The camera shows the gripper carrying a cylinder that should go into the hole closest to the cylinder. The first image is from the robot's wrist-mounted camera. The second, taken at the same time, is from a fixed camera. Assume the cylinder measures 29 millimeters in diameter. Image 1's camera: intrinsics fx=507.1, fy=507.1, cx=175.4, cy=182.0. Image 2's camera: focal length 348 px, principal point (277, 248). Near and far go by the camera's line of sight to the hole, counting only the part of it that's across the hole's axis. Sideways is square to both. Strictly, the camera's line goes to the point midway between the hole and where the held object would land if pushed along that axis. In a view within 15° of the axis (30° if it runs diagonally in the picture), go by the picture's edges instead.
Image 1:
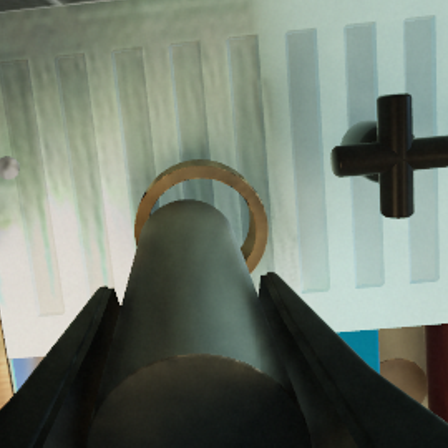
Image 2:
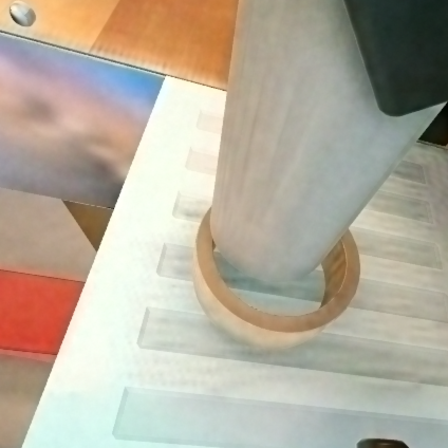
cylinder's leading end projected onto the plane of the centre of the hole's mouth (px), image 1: (187, 244)
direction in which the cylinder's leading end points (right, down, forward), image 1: [0.01, -0.18, 0.98]
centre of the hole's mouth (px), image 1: (201, 232)
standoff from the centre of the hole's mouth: 1.9 mm
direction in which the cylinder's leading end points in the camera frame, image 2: [-0.24, 0.47, 0.85]
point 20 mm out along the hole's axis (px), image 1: (203, 252)
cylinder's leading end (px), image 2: (271, 226)
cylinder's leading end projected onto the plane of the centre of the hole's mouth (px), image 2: (269, 230)
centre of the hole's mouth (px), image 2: (282, 249)
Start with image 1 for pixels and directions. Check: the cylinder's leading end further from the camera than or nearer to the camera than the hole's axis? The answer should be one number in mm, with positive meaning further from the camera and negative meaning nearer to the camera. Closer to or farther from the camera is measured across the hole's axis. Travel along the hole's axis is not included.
3.6
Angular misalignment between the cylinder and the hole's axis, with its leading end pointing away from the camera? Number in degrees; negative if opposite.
-1
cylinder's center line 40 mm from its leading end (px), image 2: (334, 77)
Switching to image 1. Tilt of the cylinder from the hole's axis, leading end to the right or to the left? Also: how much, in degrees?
left, 1 deg
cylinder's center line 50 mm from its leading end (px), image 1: (191, 322)
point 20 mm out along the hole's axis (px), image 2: (309, 199)
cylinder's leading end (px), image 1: (187, 246)
